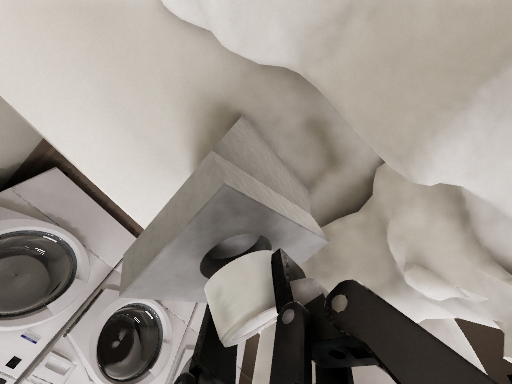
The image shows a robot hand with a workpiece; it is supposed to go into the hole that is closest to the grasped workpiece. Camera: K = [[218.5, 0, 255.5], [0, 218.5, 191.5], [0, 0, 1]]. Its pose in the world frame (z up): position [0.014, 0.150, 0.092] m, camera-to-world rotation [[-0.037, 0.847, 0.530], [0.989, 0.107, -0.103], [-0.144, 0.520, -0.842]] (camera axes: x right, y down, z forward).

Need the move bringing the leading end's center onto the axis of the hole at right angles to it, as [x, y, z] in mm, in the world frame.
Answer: [2.0, 0.0, -0.4]
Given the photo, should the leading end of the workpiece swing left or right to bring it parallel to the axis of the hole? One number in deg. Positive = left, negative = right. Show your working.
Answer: Leading end at (243, 272)
20 mm back along its center line: (258, 307)
If it were straight, that would be at (254, 307)
The difference has a component of 3.1 px right
At about 2.0 px/mm, that's 3.1 / 2.0 = 1.6 mm
Its back end leans asin(1.6 / 20) = 5° that way, so its leading end points left
Final answer: -5
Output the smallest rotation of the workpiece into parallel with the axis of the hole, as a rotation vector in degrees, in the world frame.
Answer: [6, -6, 3]
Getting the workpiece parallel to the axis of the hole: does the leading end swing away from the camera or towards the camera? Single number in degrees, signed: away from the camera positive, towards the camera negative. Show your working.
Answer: Leading end at (243, 272)
20 mm back along its center line: (258, 307)
If it were straight, that would be at (254, 307)
The difference has a component of 2.0 px away from the camera
At about 0.72 px/mm, that's 2.0 / 0.72 = 2.8 mm
Its back end leans asin(2.8 / 20) = 8° that way, so its leading end points towards the camera
Final answer: 8
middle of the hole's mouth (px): (238, 259)
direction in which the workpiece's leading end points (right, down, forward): [-0.42, -0.69, 0.59]
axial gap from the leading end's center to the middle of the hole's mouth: 10.3 mm
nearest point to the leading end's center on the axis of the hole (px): (243, 274)
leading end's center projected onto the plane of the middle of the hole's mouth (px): (238, 257)
